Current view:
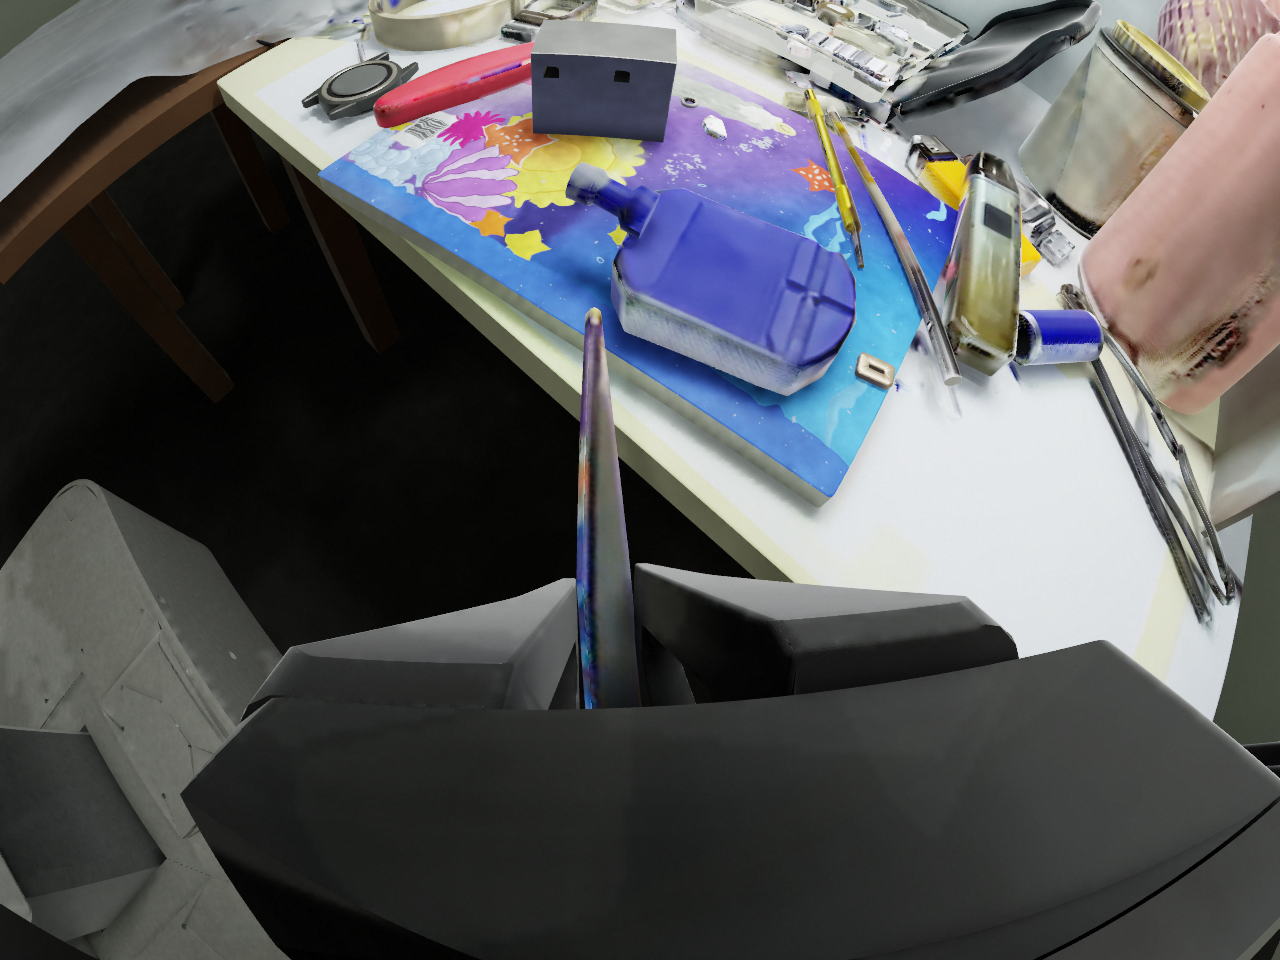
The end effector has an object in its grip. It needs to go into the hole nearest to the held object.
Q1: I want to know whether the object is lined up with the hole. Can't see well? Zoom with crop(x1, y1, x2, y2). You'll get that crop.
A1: crop(310, 0, 930, 620)
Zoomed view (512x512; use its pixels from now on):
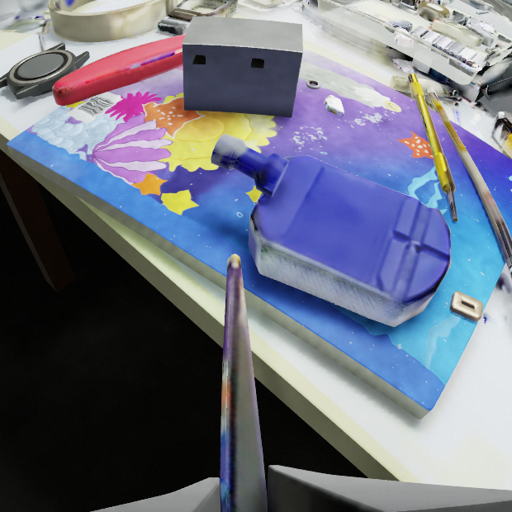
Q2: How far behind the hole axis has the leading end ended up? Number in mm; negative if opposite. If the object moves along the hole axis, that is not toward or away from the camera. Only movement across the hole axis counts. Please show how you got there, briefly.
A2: Leading end at (234, 255), hole at (257, 63)
Gap along the axis ≈ 111.1 mm
Pushed straight in, it lands at (257, 49)
Its miss has a component of 13.7 px toward the viewer
Scale that way ≈ 2.0 px/mm
Offset = 13.7 / 2.0 = 6.8 mm
=> -6.8
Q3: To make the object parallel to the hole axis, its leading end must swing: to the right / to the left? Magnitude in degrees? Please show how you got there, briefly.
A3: Leading end at (234, 255)
50 mm back along its center line: (244, 453)
If it were straight, that would be at (218, 445)
The difference has a component of 28.4 px to the right
At about 4.47 px/mm, that's 28.4 / 4.47 = 6.4 mm
Its tail end leans asin(6.4 / 50) = 7° that way, so its leading end points to the left
=> 7° right
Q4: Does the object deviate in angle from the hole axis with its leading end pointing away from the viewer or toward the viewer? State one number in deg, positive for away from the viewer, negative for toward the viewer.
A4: -13
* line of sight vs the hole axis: 29°
